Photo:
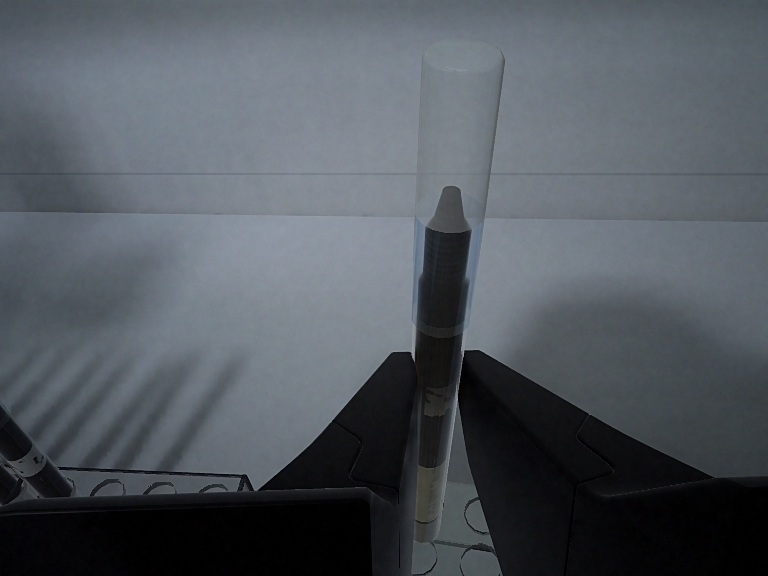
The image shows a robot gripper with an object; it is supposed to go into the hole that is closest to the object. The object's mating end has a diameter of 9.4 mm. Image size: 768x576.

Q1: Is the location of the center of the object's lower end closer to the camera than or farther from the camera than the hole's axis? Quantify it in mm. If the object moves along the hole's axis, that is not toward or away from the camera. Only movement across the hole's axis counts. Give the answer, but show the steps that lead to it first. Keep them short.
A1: Bottom at [422, 527], hole at [417, 554]
Gap along the axis ≈ 18.3 mm
Pushed straight in, it lands at [426, 555]
Its miss has a component of 2.5 px closer to the camera
Scale that way ≈ 3.4 px/mm
Offset = 2.5 / 3.4 = 0.7 mm
Final answer: 0.7 mm closer

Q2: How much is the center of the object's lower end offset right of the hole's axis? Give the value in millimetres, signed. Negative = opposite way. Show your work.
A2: Bottom at [422, 527], hole at [417, 554]
Gap along the axis ≈ 18.3 mm
Pushed straight in, it lands at [426, 555]
Its miss has a component of 8.6 px right
Scale that way ≈ 3.33 px/mm
Offset = 8.6 / 3.33 = 2.6 mm
Final answer: 2.6

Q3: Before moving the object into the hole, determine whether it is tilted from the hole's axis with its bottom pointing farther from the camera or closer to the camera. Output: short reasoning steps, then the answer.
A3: If it were straight, the object would be seen about 25° from end-on
It's seen about 23° from end-on
Its top leans 25 - 23 = 2° closer to the camera, so its bottom points farther from the camera
Final answer: farther

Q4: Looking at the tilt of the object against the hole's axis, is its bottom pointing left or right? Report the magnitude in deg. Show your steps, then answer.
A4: Bottom at [422, 527]
50 mm back along its center line: [430, 429]
If it were straight, that would be at [409, 422]
The difference has a component of 20.0 px right
At about 4.59 px/mm, that's 20.0 / 4.59 = 4.4 mm
Its top leans asin(4.4 / 50) = 5° that way, so its bottom points left
Final answer: 5 deg left

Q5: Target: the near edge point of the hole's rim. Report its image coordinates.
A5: [419, 574]

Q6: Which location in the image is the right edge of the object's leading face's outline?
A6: [439, 525]

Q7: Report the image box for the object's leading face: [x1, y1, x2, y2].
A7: [405, 510, 439, 544]

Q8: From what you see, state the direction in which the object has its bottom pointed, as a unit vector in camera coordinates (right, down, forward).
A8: [0.01, 0.72, 0.70]

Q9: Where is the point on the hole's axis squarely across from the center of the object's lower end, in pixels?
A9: [413, 526]
